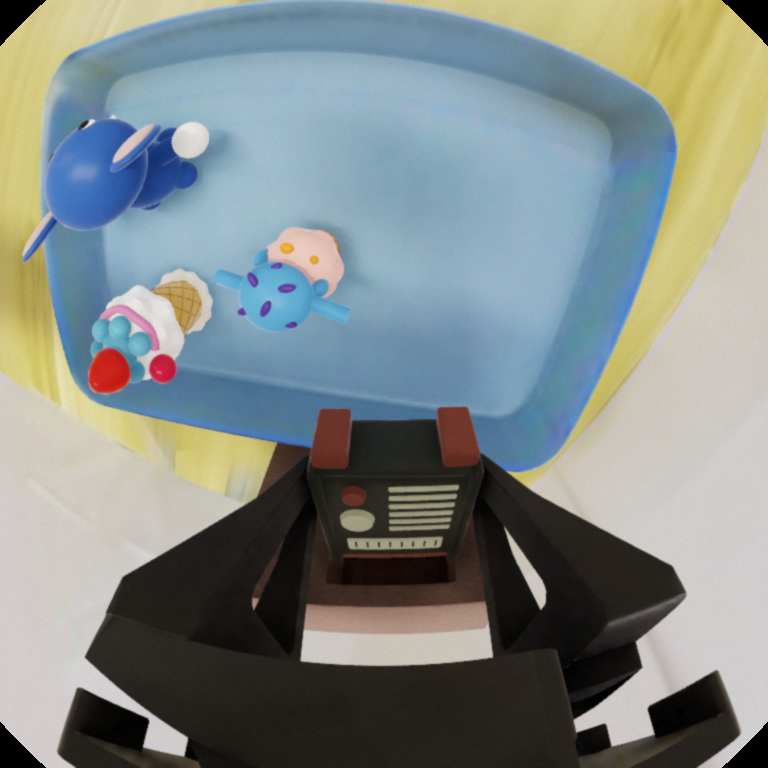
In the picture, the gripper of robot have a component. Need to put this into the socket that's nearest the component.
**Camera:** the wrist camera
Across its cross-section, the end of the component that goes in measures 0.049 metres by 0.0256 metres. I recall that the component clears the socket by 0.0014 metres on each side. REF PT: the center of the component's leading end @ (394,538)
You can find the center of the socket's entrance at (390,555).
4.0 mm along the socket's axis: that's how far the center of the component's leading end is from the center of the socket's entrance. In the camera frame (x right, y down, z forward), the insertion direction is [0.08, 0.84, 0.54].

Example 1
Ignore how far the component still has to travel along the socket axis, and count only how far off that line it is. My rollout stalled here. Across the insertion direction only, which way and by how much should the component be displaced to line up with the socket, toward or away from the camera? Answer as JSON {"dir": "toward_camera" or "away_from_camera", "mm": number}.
{"dir": "toward_camera", "mm": 5}
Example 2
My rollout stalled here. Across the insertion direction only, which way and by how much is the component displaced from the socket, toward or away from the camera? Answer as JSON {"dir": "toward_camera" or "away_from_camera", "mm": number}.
{"dir": "away_from_camera", "mm": 5}
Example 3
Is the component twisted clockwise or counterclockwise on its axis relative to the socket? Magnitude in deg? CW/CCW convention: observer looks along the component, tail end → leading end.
1° counterclockwise
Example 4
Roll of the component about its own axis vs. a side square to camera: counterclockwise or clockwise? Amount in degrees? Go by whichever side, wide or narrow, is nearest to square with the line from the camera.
1° counterclockwise
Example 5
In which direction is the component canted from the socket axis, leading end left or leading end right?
Left
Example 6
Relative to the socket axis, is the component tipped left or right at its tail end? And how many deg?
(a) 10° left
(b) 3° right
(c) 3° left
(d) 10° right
b
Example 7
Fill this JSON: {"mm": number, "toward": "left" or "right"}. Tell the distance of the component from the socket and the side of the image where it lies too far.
{"mm": 2, "toward": "right"}
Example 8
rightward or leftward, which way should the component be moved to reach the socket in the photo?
leftward
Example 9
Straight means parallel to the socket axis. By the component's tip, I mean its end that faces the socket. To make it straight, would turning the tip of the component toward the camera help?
Yes
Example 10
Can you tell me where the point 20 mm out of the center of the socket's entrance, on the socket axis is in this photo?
(387,529)
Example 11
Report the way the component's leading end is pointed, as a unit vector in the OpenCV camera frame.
[0.02, 0.80, 0.59]
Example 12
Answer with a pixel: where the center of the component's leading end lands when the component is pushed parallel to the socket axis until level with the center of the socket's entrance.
(394,543)
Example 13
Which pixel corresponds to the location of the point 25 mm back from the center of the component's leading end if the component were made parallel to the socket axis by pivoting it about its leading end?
(390,502)
